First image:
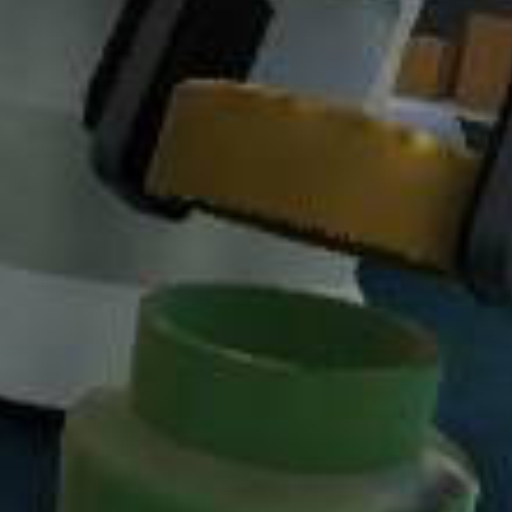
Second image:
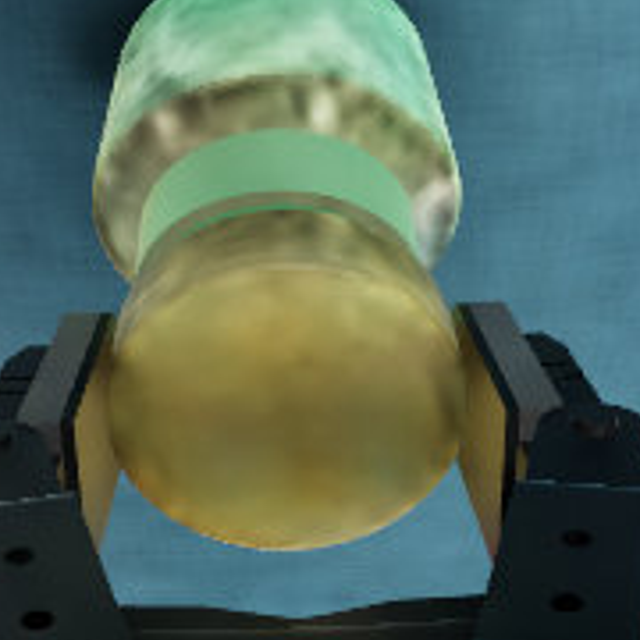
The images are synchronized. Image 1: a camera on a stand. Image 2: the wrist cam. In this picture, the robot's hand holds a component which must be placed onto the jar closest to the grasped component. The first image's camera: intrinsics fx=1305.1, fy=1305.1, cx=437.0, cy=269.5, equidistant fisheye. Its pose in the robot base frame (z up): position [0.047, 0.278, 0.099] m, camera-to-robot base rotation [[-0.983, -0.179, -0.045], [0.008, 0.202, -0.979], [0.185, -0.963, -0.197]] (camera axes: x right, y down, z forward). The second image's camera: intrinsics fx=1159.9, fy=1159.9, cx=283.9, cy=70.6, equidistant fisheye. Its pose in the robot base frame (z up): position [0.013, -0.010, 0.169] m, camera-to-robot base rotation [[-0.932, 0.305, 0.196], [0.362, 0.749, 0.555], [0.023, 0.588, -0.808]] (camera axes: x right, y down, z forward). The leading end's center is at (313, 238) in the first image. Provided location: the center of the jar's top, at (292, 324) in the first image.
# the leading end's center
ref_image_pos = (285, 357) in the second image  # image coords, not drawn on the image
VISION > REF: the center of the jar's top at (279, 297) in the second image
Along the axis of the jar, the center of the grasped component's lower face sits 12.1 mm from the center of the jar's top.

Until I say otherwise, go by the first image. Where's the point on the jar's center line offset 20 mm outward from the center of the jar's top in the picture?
(317, 180)
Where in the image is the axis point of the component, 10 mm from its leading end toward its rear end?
(333, 166)
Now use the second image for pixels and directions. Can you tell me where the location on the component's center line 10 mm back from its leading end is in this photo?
(286, 401)
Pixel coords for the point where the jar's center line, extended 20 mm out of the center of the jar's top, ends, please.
(281, 406)
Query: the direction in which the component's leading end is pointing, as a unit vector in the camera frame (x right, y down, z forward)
[-0.02, -0.36, 0.93]
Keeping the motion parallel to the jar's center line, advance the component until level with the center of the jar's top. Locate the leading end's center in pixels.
(283, 294)
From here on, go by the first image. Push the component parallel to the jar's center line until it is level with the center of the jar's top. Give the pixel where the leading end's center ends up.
(298, 324)
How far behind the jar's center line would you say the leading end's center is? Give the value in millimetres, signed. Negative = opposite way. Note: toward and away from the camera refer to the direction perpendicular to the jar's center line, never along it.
0
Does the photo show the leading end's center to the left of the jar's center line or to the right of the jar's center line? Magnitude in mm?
1 mm right
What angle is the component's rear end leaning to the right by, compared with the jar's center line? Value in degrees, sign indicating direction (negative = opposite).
5.9
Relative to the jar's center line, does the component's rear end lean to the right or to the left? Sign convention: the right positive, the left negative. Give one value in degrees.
5.9
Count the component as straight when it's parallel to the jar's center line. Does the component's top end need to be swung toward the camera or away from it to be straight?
The top end needs to be swung toward the camera.
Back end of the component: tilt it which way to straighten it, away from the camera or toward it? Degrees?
Toward the camera, 13.7°
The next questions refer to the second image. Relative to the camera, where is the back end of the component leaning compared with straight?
Toward the camera
